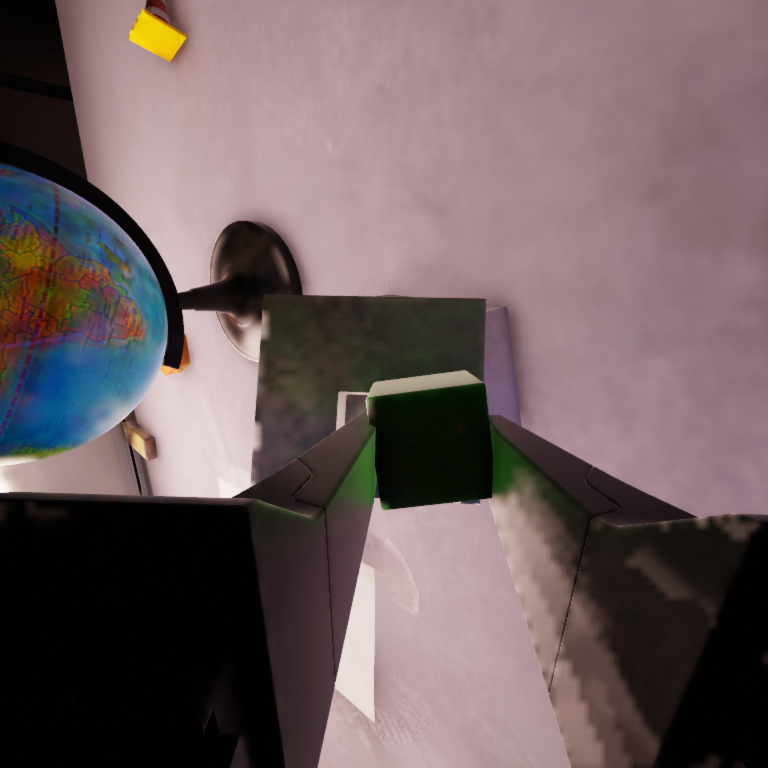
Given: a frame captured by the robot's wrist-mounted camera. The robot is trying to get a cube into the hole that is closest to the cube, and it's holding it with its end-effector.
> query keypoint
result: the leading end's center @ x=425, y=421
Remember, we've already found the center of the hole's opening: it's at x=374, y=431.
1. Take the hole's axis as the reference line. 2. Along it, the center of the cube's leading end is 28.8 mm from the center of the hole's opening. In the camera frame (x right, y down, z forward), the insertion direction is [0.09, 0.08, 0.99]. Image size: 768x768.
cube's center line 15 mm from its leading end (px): x=428, y=435
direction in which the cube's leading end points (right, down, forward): [0.04, -0.14, 0.99]
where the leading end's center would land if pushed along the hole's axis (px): x=425, y=421
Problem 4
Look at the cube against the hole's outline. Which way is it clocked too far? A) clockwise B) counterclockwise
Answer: B
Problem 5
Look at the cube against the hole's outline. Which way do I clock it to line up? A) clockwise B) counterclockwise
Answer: A
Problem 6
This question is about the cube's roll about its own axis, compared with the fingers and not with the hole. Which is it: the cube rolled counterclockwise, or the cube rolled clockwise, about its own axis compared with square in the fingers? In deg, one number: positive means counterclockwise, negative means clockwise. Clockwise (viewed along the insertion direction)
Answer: 8.6
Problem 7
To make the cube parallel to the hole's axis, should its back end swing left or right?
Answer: left
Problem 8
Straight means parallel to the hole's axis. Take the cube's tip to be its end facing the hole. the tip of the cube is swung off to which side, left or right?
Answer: left
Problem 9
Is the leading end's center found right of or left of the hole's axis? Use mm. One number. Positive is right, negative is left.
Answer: 18.3
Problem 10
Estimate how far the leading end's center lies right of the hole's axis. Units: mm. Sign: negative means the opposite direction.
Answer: 18.3
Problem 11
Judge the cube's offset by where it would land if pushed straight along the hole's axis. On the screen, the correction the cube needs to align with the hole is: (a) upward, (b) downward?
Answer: (b) downward
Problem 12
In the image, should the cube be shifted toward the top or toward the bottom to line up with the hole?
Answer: Toward the bottom
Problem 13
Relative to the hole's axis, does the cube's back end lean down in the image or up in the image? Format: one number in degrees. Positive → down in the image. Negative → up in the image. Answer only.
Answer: 12.9
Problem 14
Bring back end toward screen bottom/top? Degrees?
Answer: Toward screen top, 12.9°
